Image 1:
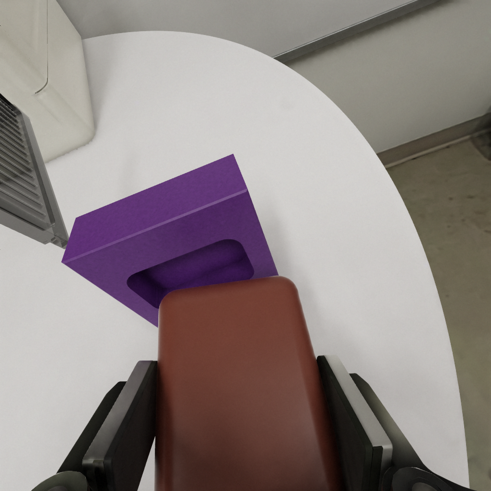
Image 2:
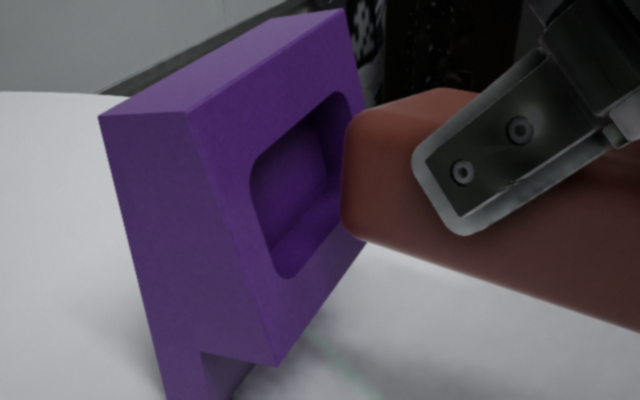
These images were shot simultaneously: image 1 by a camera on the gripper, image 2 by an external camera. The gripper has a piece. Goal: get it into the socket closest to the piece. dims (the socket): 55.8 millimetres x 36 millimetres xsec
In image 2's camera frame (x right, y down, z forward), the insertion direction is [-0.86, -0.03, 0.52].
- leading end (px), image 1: [229, 291]
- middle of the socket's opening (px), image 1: [194, 278]
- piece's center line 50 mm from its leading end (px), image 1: [245, 429]
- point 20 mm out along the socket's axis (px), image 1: [199, 315]
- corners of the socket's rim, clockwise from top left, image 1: [118, 279], [236, 234], [257, 277], [161, 313]
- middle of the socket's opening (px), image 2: [315, 179]
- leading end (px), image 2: [382, 153]
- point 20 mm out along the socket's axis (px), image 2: [379, 181]
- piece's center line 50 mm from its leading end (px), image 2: [561, 197]
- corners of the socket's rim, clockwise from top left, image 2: [241, 170], [344, 82], [368, 186], [282, 292]
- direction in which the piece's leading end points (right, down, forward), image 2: [-0.82, -0.26, 0.52]
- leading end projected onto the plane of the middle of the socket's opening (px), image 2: [338, 153]
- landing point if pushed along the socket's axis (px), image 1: [223, 266]

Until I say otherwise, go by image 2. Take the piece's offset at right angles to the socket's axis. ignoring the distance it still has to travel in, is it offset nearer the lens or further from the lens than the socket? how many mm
further from the lens, 13.3 mm

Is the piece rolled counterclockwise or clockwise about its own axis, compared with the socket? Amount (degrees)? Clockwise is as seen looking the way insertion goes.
clockwise, 14°

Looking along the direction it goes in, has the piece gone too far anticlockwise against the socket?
No

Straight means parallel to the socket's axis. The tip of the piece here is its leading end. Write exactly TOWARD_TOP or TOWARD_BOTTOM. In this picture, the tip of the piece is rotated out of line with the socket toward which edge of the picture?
TOWARD_TOP

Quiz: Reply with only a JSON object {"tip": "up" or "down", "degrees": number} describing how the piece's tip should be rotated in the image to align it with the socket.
{"tip": "down", "degrees": 13}

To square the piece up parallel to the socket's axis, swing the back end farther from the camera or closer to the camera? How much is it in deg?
farther, 2°

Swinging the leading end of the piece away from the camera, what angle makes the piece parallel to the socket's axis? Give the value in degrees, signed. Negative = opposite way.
-2

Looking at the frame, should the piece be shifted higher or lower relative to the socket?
Lower

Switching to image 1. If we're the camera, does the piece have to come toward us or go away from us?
away from us

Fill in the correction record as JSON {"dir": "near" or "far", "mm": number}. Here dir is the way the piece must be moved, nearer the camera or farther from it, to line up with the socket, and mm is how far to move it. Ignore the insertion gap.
{"dir": "far", "mm": 5.0}
